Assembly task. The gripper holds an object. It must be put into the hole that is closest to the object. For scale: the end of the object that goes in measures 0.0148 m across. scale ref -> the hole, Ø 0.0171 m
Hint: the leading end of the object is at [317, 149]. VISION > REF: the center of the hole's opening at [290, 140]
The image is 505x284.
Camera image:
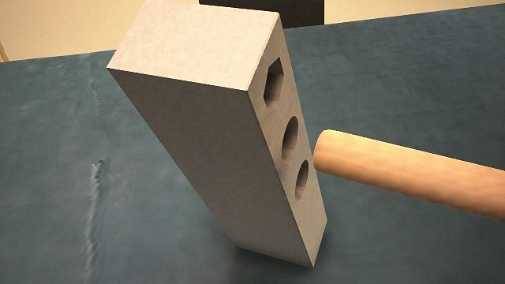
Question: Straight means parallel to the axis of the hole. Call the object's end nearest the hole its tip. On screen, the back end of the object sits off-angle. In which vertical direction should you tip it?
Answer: Up
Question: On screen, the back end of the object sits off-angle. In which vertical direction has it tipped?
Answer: Down
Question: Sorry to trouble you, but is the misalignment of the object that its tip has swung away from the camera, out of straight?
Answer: No
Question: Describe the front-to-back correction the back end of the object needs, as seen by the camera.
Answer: Leaning toward the camera
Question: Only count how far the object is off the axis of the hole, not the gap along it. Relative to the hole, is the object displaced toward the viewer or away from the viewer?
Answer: Toward the viewer
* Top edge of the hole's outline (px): [295, 115]
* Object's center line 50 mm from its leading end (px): [476, 189]
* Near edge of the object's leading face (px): [313, 148]
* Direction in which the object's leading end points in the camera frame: [-0.92, -0.24, 0.31]
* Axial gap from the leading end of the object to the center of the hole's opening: 10.9 mm
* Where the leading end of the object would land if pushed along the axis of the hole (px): [286, 143]
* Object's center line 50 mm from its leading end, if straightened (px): [479, 181]
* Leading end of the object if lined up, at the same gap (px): [320, 146]
